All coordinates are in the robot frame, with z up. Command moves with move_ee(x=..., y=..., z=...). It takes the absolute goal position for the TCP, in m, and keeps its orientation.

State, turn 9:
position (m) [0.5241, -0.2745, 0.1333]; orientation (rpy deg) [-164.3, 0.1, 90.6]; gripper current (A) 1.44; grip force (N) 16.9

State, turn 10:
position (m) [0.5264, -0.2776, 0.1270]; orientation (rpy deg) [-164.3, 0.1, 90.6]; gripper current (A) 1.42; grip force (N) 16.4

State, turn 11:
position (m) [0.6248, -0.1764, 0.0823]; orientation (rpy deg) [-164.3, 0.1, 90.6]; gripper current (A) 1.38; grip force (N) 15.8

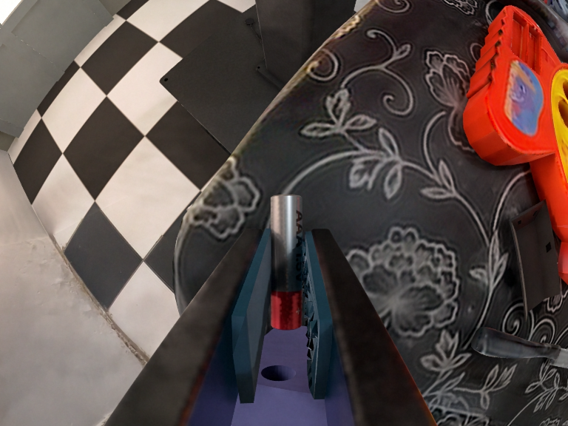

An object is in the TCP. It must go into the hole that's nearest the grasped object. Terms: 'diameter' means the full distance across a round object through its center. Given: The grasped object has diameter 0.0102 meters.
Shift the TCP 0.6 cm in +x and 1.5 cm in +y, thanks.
move_ee(x=0.6308, y=-0.1614, z=0.0823)

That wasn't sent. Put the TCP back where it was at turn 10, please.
move_ee(x=0.5264, y=-0.2776, z=0.1270)
